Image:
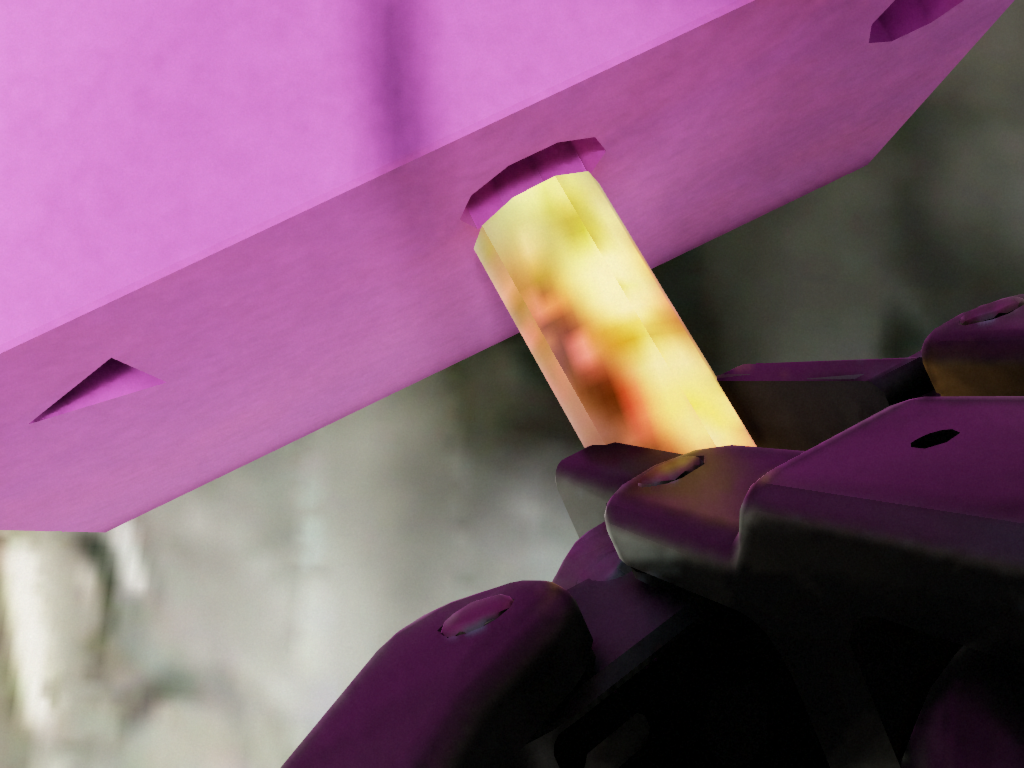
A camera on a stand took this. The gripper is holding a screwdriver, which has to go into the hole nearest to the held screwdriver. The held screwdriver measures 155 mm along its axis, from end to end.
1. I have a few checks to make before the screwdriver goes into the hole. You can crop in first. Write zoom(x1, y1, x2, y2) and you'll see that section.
zoom(330, 130, 780, 580)
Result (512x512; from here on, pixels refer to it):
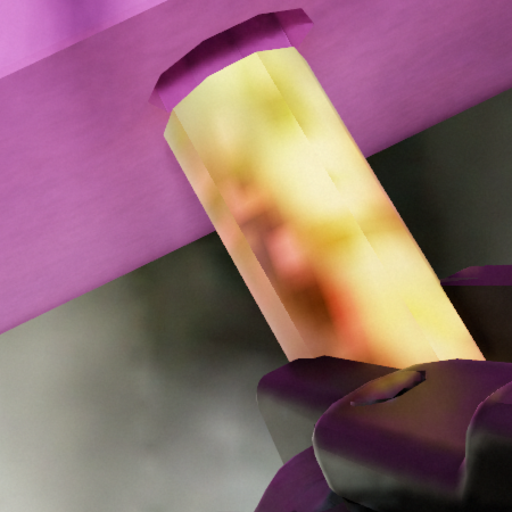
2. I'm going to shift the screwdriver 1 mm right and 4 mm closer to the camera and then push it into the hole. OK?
Not yet. Swing the screwdriver's rear end 3° left and 3° farther from the camera, pivoting on its leading end. Then make that move, and guide it straight in.
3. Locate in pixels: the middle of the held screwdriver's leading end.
(234, 95)
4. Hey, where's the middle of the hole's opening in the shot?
(231, 62)
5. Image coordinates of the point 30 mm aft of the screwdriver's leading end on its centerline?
(369, 329)
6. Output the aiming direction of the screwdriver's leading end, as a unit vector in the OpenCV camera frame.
[-0.47, -0.86, 0.21]
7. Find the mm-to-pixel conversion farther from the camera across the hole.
3.0
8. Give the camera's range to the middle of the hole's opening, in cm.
12.2 cm
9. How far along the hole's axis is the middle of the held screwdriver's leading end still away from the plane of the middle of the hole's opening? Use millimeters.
2 mm
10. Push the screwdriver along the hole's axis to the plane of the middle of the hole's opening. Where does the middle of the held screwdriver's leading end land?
(225, 80)
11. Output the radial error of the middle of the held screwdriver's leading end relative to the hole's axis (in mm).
5 mm
